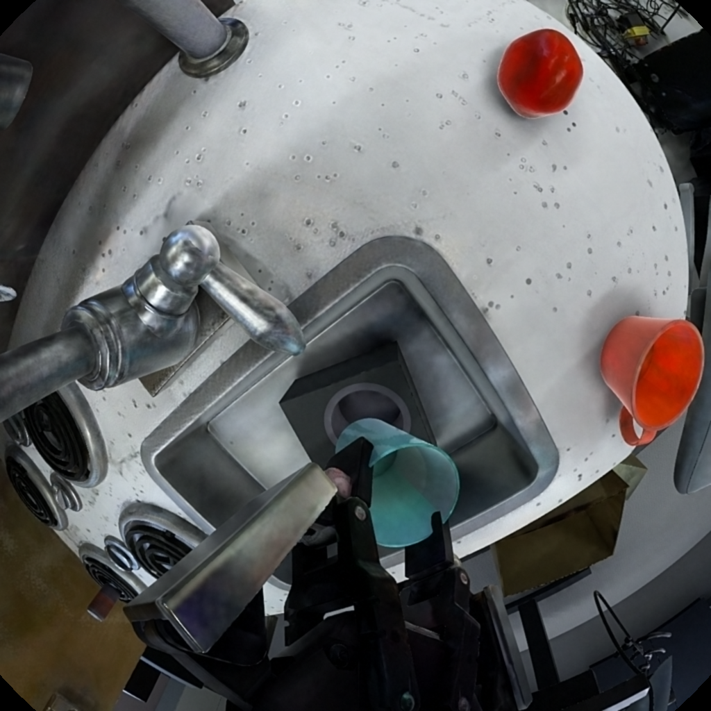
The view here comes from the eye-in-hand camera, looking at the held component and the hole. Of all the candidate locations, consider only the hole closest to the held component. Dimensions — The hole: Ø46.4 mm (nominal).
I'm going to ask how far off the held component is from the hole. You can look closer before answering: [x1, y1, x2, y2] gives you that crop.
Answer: [230, 370, 470, 610]
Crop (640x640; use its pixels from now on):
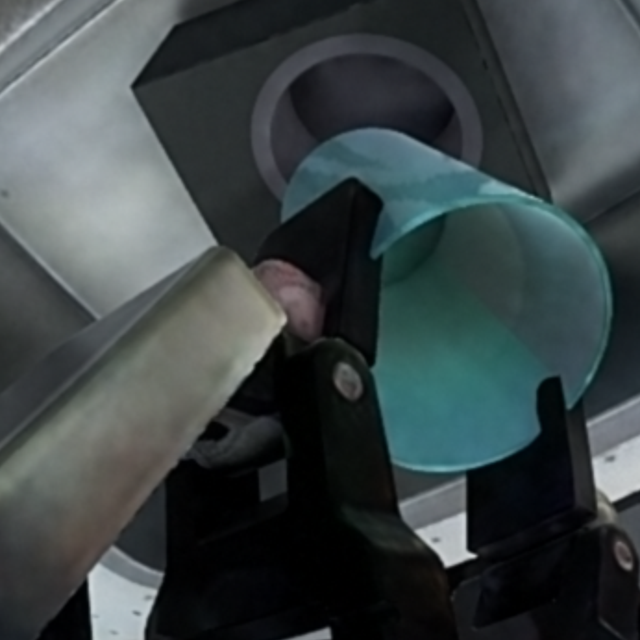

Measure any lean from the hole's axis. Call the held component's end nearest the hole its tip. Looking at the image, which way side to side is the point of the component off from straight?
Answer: Left

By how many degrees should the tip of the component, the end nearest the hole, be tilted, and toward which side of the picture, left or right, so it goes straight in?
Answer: 18° to the right

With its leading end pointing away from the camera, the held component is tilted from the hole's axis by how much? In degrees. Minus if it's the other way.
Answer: 17

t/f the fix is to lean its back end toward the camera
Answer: false

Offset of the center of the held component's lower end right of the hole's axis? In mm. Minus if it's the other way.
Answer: 2.2

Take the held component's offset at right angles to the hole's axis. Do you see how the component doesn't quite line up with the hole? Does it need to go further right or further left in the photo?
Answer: It needs to go further left.

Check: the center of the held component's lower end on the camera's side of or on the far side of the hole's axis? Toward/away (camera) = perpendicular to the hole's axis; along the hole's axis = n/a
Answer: far side

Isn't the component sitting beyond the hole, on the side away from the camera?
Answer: Yes
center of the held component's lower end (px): [366, 211]
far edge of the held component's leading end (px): [362, 291]
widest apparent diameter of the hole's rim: 193 px
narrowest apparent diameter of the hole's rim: 169 px
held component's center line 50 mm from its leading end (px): [446, 302]
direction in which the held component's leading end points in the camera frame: [-0.24, -0.04, 0.97]
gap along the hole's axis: 18.8 mm
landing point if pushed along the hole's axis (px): [371, 168]
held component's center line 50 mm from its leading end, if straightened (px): [345, 368]
